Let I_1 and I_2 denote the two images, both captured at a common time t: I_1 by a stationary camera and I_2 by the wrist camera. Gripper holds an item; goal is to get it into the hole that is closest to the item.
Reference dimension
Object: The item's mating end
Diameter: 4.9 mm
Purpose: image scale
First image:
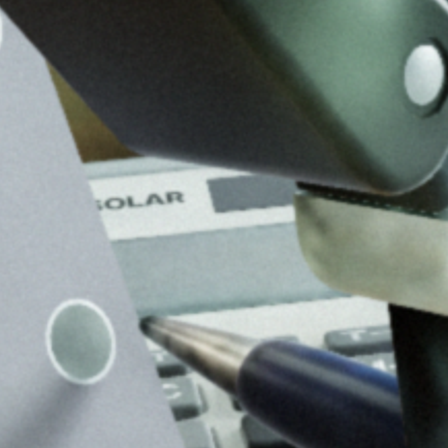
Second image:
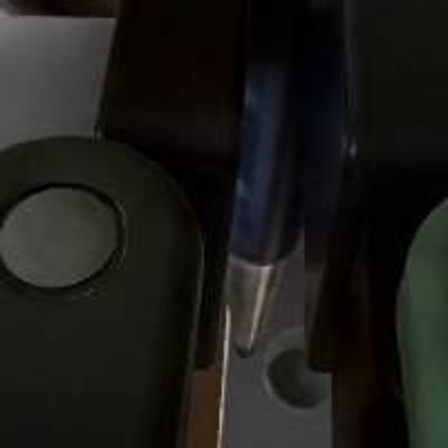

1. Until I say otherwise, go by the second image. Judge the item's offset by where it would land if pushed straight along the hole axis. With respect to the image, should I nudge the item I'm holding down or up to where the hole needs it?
down
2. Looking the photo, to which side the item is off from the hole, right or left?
Left
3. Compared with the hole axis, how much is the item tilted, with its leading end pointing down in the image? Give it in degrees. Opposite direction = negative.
27
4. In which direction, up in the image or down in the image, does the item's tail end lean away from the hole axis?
up
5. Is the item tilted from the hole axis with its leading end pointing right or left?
left
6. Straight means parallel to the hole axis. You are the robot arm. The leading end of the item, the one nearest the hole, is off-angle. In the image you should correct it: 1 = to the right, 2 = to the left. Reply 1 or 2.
1
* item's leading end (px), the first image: (142, 322)
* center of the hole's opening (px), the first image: (81, 341)
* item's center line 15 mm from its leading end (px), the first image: (245, 368)
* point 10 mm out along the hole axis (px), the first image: (141, 325)
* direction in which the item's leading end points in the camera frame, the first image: [-0.69, -0.21, 0.69]
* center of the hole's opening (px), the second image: (303, 369)
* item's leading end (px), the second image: (243, 354)
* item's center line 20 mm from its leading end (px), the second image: (261, 215)
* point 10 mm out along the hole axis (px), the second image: (309, 350)
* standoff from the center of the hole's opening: 3 mm
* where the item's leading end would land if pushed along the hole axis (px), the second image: (243, 359)
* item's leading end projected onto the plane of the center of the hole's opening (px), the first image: (127, 326)
